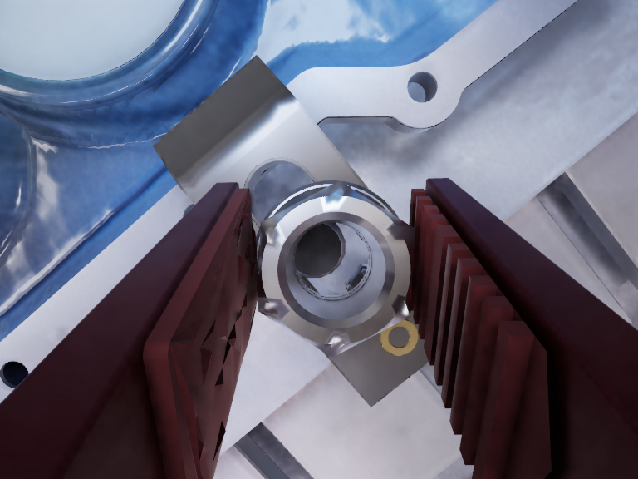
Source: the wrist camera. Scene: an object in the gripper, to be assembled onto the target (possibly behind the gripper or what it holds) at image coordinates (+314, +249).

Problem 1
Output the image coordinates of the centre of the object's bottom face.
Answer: (331, 259)
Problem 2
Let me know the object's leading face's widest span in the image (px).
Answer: 154
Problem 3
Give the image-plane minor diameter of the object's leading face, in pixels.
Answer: 153
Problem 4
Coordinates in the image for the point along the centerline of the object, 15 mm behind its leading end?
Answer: (333, 264)
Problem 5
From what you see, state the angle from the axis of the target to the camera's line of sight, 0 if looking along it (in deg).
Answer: 8
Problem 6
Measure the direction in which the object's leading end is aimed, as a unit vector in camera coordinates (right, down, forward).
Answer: [0.00, -0.02, 1.00]
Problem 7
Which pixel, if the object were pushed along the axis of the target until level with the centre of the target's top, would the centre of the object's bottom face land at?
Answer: (329, 252)
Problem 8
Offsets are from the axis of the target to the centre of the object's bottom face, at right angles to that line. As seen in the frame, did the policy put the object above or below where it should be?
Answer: Below
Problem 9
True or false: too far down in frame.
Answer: True
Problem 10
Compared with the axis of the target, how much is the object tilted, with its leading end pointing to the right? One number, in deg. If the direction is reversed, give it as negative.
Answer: 1
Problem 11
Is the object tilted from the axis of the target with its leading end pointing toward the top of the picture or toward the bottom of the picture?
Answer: down
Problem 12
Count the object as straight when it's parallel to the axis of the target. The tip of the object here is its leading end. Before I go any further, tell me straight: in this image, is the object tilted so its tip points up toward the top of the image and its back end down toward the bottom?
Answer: No
